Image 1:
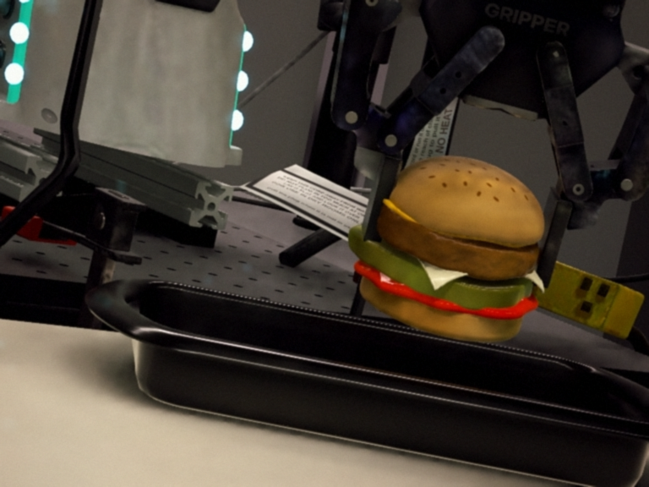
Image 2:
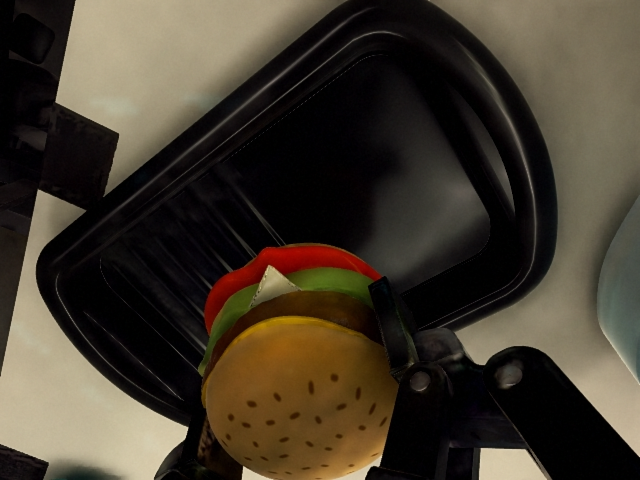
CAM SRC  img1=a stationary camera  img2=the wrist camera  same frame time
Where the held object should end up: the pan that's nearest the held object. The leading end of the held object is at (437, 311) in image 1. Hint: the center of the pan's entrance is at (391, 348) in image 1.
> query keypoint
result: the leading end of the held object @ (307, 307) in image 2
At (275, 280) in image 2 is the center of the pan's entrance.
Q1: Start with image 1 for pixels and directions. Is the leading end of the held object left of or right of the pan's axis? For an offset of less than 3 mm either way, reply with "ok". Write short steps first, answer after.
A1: Leading end at (437, 311), pan at (391, 348)
Gap along the axis ≈ 20.6 mm
Pushed straight in, it lands at (426, 359)
Its miss has a component of 36.9 px right
Scale that way ≈ 2.39 px/mm
Offset = 36.9 / 2.39 = 15.4 mm
Answer: right
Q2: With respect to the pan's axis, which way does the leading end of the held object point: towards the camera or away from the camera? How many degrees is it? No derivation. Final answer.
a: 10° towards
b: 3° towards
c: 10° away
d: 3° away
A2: c
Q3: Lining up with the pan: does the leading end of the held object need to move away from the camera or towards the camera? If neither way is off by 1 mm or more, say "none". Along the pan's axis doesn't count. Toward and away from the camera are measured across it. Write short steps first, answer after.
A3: Image 1: leading end at (437, 311), pan at (391, 348)
Image 2: leading end at (307, 307), pan at (275, 280)
Let g be the gap along the axis, d the offset away from image 1's camera, and s the offset to the right in image 1
s ≈ 15.4 mm
In image 1 it looks 19.3 mm out along the axis: 0.99 g + 0.14 d = 19.3
In image 2 it looks 7.1 mm out along the axis: 0.54 g - 0.61 d - 0.58 s = 7.1
Solving: g = 20.6 mm, d = -8.0 mm
Answer: away
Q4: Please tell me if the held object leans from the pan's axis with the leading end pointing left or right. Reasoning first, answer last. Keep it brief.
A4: Leading end at (437, 311)
50 mm back along its center line: (469, 199)
If it were straight, that would be at (464, 194)
The difference has a component of 5.7 px right
At about 2.43 px/mm, that's 5.7 / 2.43 = 2.3 mm
Its rear end leans asin(2.3 / 50) = 3° that way, so its leading end points left
Answer: left
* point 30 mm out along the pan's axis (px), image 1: (407, 279)
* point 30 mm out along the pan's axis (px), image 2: (263, 317)
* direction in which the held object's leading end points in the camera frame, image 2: [-0.05, -0.54, 0.84]
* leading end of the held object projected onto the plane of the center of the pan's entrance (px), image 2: (311, 283)
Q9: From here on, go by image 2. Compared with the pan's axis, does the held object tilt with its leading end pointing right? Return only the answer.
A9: no
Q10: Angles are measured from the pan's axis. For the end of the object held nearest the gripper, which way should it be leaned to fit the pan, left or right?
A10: left
